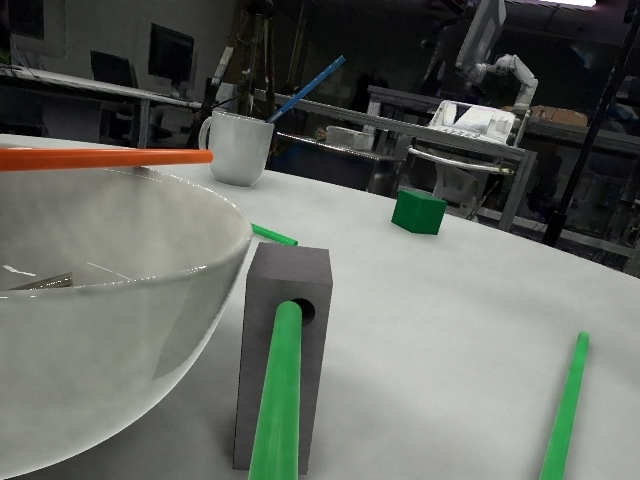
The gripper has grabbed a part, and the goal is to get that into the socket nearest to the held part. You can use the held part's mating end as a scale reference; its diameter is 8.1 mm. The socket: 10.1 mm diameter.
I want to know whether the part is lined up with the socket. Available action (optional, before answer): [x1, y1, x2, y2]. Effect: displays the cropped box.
[230, 270, 340, 380]
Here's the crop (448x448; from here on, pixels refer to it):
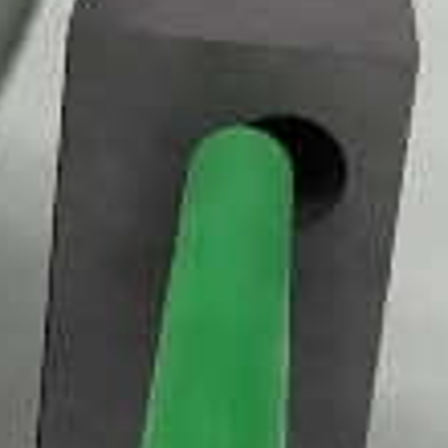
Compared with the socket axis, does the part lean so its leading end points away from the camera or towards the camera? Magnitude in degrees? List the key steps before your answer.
If it were straight, the part would be seen about 27° from end-on
It's seen about 24° from end-on
Its rear end leans 27 - 24 = 3° towards the camera, so its leading end points away from the camera
So: Away, 3°
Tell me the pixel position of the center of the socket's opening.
(282, 174)
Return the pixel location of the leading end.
(240, 174)
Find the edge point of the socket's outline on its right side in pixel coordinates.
(347, 178)
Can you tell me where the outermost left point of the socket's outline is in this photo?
(217, 169)
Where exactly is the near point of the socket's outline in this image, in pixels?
(287, 114)
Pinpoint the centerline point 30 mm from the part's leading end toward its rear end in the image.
(221, 377)
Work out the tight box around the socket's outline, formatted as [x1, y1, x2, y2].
[217, 114, 348, 232]
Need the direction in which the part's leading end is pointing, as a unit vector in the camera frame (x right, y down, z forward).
[-0.03, -0.25, 0.97]
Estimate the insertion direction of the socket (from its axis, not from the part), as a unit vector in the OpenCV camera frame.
[-0.02, -0.29, 0.96]
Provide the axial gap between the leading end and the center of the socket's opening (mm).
0.5 mm
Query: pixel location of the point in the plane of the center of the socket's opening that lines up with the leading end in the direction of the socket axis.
(240, 171)
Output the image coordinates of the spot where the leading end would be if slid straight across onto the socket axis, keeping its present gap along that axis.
(282, 177)
